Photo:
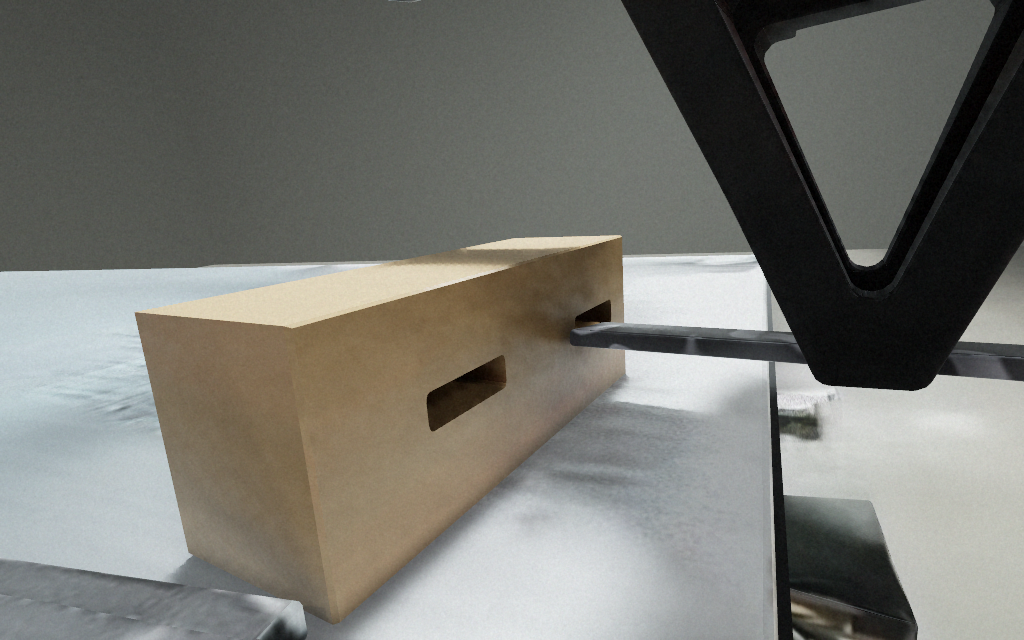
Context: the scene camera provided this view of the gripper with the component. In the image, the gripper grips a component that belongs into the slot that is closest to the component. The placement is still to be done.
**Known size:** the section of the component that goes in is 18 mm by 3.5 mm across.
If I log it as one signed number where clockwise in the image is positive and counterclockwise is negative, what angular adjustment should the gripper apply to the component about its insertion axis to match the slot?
-8.2°
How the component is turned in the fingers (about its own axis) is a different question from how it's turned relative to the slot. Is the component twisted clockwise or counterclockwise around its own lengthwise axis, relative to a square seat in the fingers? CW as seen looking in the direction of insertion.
Clockwise
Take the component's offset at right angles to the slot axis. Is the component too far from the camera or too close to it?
Too close to the camera, by 5.4 mm.
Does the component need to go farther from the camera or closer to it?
Farther from the camera, by 5.4 mm.
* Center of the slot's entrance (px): (594, 319)
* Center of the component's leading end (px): (587, 333)
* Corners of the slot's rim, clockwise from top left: (574, 317), (610, 298), (611, 322), (575, 344)
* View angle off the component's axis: 67.3 degrees
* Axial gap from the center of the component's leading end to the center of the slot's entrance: 0.8 mm
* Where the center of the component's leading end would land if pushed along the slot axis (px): (583, 332)
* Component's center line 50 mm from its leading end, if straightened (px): (863, 352)
